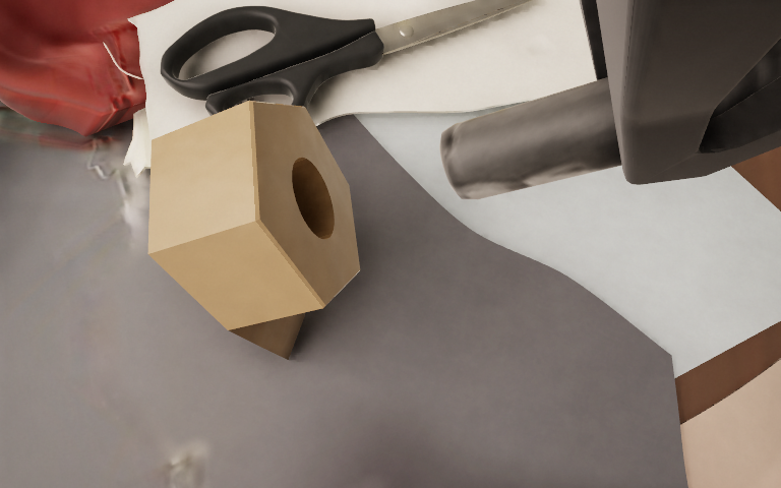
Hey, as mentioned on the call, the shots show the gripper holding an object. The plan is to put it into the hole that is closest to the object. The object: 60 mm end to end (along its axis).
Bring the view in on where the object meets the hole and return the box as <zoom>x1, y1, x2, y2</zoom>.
<zoom>250, 0, 680, 430</zoom>
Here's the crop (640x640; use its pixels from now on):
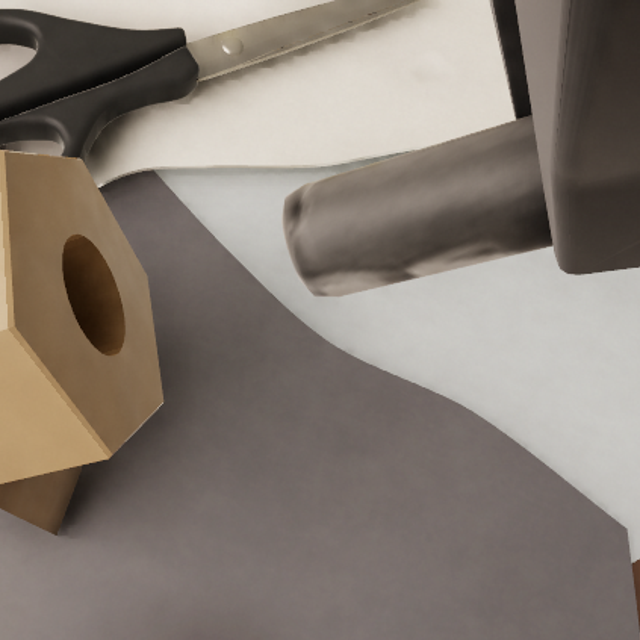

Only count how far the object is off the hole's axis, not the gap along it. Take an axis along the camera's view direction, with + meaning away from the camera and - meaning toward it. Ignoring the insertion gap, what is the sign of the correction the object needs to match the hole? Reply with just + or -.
-

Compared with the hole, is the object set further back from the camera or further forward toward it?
Further back

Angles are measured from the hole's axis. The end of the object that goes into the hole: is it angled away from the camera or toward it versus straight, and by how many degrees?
Away from the camera, 3.3°

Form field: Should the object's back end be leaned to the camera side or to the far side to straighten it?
The back end should be leaned 3.3° to the far side.

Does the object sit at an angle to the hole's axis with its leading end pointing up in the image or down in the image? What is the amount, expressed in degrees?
up, 1.6 deg

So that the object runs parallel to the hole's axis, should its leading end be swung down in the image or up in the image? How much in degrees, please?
down, 1.6 deg

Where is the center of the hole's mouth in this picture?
(96, 295)

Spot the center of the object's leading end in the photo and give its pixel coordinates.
(291, 247)

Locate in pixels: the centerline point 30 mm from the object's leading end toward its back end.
(517, 185)

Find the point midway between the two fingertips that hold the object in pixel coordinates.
(593, 195)

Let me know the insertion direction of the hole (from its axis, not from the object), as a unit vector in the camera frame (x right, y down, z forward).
[-0.93, 0.25, 0.29]

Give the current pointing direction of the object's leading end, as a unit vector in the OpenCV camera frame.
[-0.92, 0.21, 0.34]

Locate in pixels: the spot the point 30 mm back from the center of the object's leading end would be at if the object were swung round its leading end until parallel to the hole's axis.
(513, 179)

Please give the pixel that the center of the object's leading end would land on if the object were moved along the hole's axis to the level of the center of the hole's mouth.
(105, 304)
